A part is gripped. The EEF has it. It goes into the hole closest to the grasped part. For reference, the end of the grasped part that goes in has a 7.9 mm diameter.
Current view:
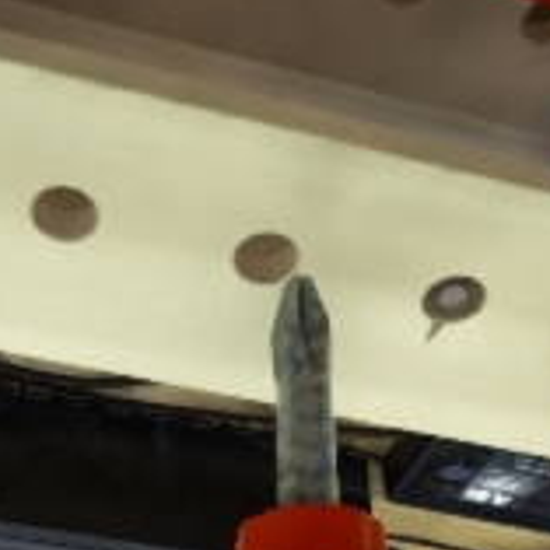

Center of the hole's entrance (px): (266, 259)
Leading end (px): (299, 279)
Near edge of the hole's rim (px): (264, 234)
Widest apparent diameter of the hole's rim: 62 px
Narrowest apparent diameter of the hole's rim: 48 px
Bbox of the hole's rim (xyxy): [235, 234, 297, 282]
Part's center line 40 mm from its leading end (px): (307, 471)
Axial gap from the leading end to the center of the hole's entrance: 12 mm
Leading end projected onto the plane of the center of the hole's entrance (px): (297, 235)
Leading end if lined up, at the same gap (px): (267, 302)
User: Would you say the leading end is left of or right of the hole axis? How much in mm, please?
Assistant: Right, 6 mm
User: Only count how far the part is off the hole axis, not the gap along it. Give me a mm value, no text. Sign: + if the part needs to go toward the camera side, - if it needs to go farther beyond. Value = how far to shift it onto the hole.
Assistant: -5
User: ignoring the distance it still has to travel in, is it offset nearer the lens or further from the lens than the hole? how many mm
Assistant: nearer the lens, 5 mm
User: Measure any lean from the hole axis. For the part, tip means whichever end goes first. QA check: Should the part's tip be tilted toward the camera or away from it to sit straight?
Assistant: The tip should be tilted 9° away from the camera.
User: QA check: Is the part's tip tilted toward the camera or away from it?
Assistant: The tip is tilted 9° toward the camera.
